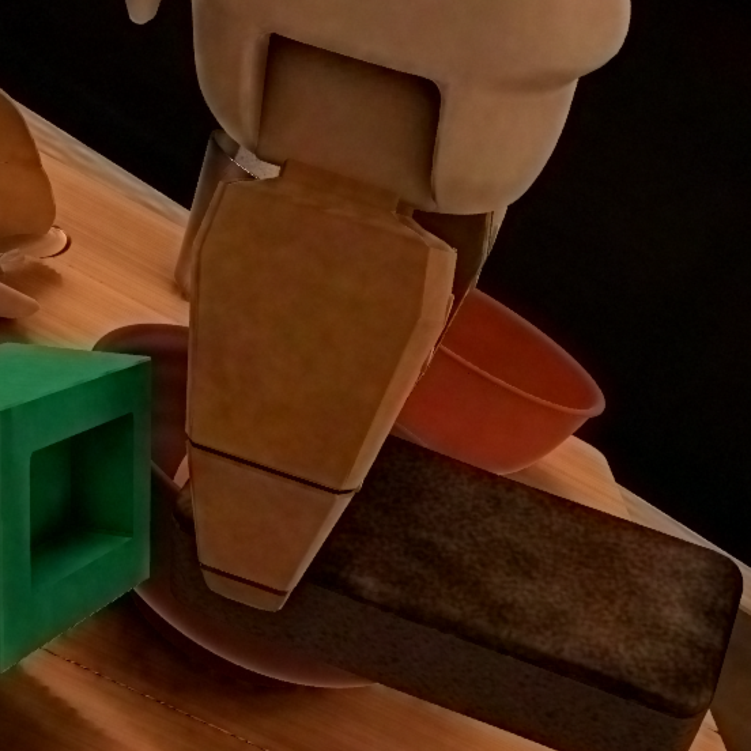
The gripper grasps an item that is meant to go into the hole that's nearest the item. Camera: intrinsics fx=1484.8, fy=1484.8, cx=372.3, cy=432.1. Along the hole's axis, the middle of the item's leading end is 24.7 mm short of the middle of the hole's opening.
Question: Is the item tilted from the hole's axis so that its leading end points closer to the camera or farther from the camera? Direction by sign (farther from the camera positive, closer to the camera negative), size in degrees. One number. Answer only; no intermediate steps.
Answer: -7.0
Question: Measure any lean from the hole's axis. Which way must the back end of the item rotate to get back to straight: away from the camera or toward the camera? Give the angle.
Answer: Toward the camera, 7.0°
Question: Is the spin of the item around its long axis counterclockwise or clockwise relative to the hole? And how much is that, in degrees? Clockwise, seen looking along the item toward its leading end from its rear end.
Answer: 29.0° counterclockwise
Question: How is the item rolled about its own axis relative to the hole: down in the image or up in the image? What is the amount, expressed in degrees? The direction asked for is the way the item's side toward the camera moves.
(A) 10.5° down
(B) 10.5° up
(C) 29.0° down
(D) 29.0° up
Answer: C
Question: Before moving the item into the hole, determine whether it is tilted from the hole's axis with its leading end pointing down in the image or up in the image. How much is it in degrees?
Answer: 12.8° up
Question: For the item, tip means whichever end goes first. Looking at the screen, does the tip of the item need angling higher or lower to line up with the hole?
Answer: Lower
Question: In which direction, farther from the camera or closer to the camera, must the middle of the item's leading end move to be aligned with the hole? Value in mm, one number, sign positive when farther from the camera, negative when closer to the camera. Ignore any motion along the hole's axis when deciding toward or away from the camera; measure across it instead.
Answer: -13.5
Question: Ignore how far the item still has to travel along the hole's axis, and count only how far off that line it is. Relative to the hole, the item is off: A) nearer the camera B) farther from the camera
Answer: B
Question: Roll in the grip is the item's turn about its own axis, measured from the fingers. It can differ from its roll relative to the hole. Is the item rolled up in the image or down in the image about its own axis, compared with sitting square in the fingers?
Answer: Down
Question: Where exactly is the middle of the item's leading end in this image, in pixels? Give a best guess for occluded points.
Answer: (205, 487)
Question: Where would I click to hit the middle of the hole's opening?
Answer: (85, 498)
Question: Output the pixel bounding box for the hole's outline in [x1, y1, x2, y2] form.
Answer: [29, 411, 134, 596]
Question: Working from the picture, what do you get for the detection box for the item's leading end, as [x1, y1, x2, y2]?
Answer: [164, 387, 246, 589]
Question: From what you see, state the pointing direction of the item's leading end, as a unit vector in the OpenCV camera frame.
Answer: [-0.93, -0.33, 0.18]
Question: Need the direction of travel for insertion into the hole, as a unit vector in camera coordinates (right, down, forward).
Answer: [-0.95, -0.11, 0.29]
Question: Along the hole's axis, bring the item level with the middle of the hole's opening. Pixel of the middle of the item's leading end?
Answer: (114, 475)
